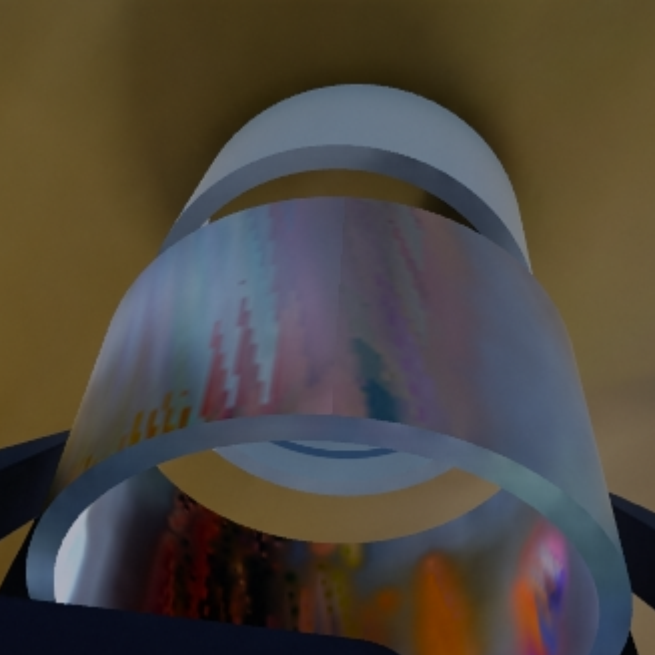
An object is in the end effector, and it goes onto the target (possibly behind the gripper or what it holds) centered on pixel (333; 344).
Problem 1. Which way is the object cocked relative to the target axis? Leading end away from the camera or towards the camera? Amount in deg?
8° towards

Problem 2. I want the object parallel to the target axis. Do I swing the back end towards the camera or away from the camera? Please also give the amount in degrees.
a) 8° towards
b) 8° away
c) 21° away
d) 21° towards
a

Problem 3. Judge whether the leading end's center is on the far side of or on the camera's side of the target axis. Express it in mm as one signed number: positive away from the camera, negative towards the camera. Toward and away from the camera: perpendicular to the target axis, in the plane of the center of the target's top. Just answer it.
-6.4

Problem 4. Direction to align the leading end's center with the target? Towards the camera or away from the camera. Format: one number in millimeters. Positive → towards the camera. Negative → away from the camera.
-6.4

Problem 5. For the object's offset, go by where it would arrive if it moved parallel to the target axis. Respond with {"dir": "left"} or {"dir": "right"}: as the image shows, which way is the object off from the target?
{"dir": "right"}

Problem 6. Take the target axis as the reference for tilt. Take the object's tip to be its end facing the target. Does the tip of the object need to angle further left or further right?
Further right

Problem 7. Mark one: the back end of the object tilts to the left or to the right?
right

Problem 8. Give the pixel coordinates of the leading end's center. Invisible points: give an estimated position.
[329, 410]

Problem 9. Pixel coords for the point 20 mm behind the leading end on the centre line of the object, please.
[324, 492]

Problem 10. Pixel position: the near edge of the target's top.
[369, 144]

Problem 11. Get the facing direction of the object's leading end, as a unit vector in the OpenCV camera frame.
[0.12, -0.72, 0.68]

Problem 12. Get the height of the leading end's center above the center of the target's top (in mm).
35.4

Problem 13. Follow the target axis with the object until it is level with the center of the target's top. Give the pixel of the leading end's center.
[345, 319]

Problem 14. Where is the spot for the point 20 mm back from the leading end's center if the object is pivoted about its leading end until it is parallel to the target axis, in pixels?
[317, 478]
